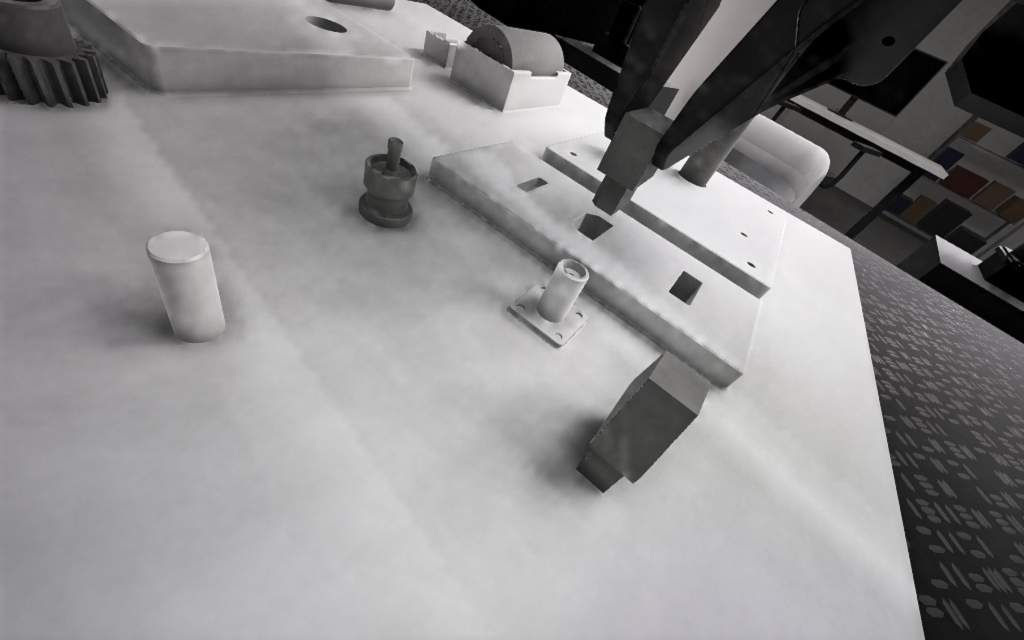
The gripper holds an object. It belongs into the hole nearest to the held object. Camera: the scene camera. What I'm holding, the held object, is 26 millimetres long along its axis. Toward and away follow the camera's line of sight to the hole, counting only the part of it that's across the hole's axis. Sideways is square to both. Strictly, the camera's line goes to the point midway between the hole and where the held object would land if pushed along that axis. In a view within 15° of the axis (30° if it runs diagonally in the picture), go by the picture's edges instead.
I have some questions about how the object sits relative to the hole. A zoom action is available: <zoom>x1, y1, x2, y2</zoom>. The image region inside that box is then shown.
<zoom>510, 100, 720, 310</zoom>
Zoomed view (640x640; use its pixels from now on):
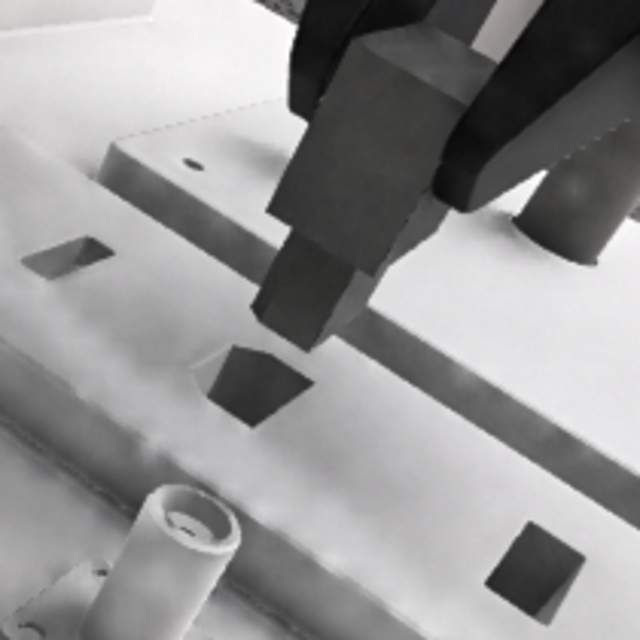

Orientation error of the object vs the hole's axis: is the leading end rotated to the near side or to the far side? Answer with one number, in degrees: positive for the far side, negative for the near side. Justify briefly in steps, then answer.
Leading end at (304, 312)
20 mm back along its center line: (407, 127)
If it were straight, that would be at (408, 127)
The difference has a component of 0.8 px to the near side
At about 2.65 px/mm, that's 0.8 / 2.65 = 0.3 mm
Its back end leans asin(0.3 / 20) = 1° that way, so its leading end points to the far side
Answer: 1

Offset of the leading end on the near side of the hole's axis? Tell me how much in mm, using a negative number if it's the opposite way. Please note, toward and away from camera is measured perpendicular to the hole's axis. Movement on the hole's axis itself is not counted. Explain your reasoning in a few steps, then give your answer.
Leading end at (304, 312), hole at (249, 380)
Gap along the axis ≈ 11.6 mm
Pushed straight in, it lands at (253, 403)
Its miss has a component of 19.1 px to the near side
Scale that way ≈ 3.89 px/mm
Offset = 19.1 / 3.89 = 4.9 mm
Answer: 4.9

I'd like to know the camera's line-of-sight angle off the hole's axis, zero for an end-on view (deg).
66 degrees

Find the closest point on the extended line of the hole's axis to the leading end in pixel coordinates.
(299, 290)

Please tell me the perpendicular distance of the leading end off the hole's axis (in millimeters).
5.2 mm
